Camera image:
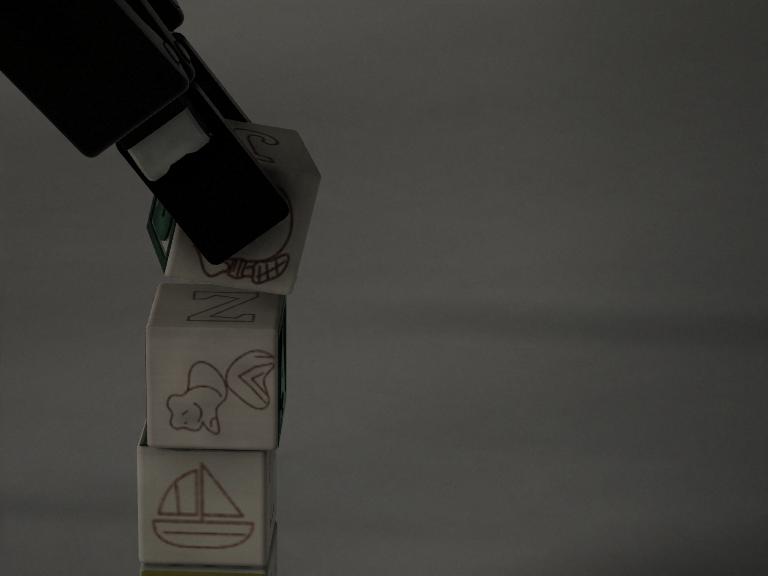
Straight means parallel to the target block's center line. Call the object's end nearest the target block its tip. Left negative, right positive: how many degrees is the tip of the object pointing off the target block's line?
-13°

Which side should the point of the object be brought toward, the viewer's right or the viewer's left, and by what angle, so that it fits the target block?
The viewer's right, 13°

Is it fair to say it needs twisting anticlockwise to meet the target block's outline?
No

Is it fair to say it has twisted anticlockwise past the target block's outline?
Yes
